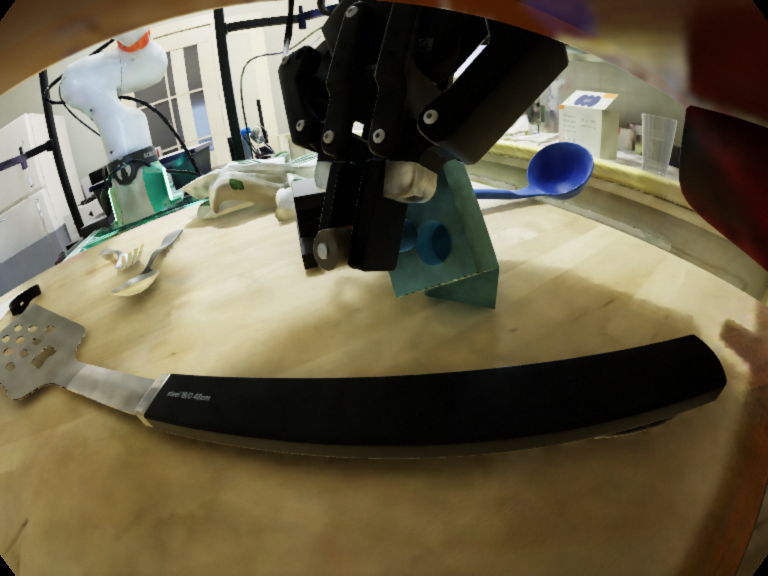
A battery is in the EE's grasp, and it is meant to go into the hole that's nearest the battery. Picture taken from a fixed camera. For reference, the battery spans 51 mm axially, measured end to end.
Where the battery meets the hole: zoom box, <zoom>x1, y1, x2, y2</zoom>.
<zoom>290, 140, 500, 350</zoom>
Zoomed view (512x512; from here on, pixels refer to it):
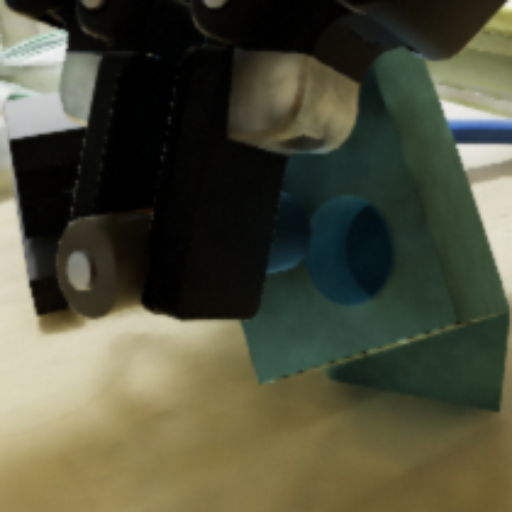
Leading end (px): (284, 230)
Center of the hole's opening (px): (346, 250)
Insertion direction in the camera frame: [0.62, -0.13, 0.78]
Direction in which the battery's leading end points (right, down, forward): [0.63, -0.20, 0.75]
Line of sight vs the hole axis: 30°
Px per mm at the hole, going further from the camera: 4.9

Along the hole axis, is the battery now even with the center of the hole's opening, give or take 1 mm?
Yes
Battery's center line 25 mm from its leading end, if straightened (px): (197, 230)
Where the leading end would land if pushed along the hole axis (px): (286, 230)

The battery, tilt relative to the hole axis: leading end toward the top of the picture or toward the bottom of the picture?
Up

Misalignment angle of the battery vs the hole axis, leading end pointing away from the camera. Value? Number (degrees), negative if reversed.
-1

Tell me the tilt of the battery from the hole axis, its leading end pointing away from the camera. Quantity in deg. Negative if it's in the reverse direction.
-1

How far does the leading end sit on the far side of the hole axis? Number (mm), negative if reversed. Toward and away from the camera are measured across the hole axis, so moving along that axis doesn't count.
+13

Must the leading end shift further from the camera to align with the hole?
No
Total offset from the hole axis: 13 mm
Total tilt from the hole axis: 4°
